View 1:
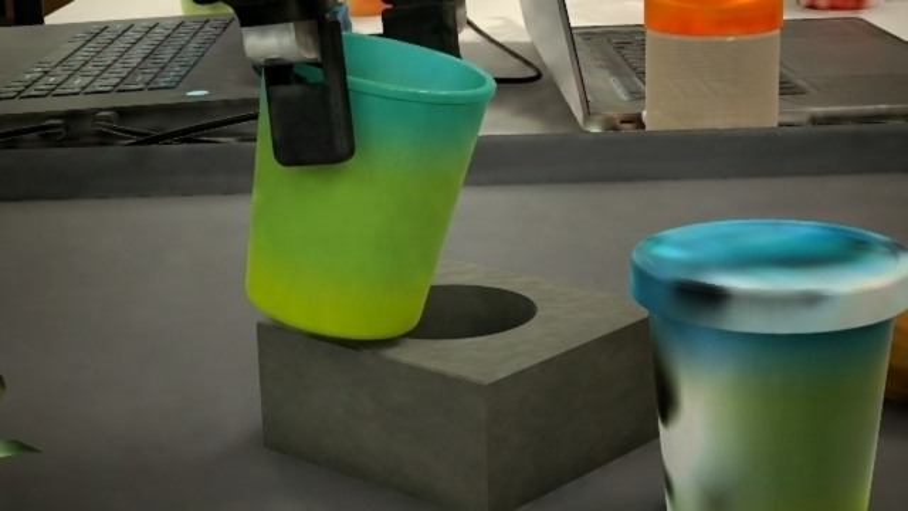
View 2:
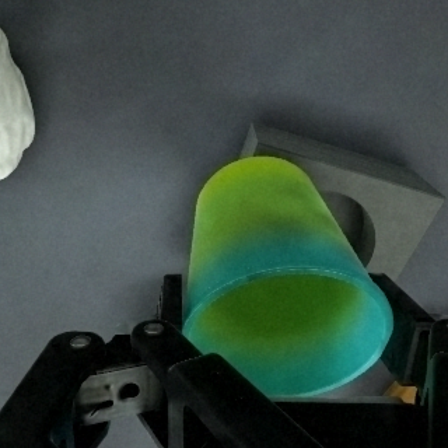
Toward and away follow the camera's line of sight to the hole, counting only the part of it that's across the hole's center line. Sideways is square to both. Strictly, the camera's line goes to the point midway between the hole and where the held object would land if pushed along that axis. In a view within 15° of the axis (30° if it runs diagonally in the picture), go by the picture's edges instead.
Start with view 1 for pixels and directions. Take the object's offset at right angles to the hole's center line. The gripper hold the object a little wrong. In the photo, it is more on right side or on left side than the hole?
Left side
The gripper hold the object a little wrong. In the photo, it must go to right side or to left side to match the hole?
Right side
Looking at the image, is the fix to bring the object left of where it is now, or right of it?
The fix is to bring it right.
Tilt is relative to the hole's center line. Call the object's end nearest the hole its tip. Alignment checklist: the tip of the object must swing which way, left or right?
right
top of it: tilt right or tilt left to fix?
left
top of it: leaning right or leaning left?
right
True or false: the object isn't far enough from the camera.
True
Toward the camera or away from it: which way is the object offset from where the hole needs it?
Toward
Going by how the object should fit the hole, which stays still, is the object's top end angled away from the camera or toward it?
The top end is angled 3 degrees toward the camera.
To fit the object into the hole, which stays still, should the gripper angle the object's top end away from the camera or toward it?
Angle the top end 3 degrees away from the camera.
